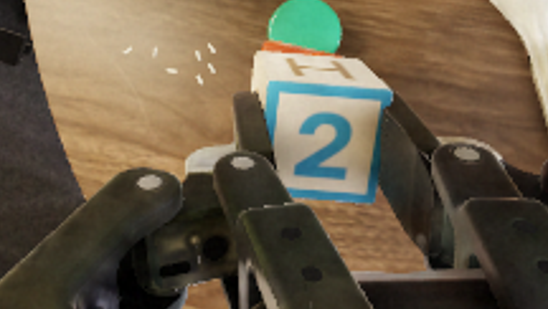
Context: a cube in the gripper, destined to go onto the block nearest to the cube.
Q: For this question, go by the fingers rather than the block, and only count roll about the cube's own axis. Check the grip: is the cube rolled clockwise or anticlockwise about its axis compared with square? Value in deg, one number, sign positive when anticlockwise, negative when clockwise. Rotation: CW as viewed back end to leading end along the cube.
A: -7
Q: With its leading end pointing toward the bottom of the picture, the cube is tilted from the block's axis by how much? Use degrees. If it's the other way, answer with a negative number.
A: -12
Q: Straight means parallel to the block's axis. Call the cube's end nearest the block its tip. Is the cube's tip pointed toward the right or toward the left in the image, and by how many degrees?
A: Toward the left, 8°
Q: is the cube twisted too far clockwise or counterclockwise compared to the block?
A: counterclockwise
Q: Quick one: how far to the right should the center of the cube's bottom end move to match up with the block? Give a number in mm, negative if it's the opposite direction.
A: -0.1
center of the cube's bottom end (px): (301, 104)
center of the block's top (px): (299, 98)
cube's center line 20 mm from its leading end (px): (314, 129)
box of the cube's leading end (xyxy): [244, 49, 360, 156]
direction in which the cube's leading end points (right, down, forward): [0.02, -0.23, 0.97]
